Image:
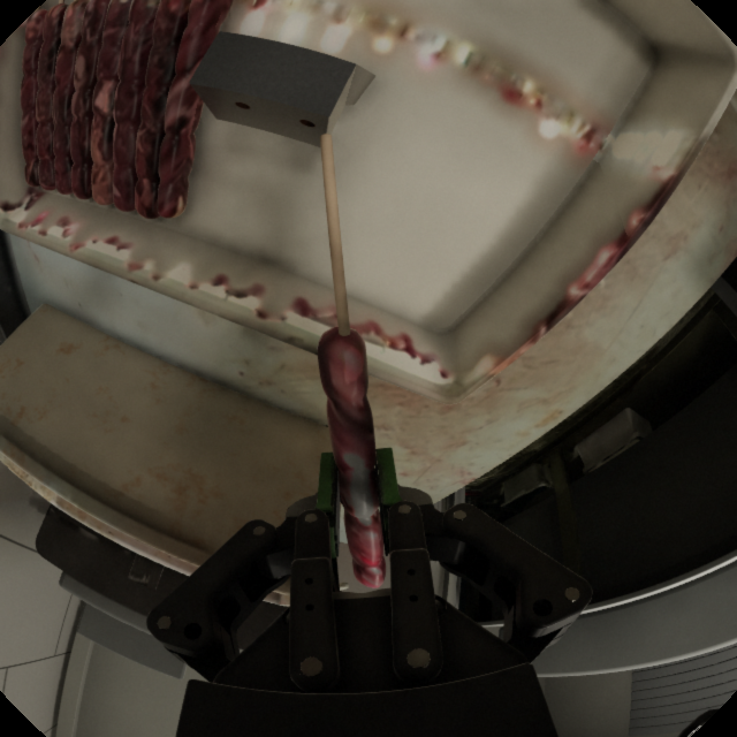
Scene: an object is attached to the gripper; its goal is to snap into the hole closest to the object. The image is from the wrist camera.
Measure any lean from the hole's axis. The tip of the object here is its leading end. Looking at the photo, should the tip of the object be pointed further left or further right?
It should be pointed further right.
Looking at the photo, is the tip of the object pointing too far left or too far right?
It's pointing too far left.
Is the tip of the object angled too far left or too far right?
Too far left
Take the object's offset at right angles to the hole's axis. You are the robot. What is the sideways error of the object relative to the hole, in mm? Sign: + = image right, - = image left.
+8 mm
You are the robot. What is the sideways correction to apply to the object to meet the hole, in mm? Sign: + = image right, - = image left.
-8 mm
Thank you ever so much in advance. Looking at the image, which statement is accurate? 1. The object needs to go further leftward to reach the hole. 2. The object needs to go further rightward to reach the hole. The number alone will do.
1
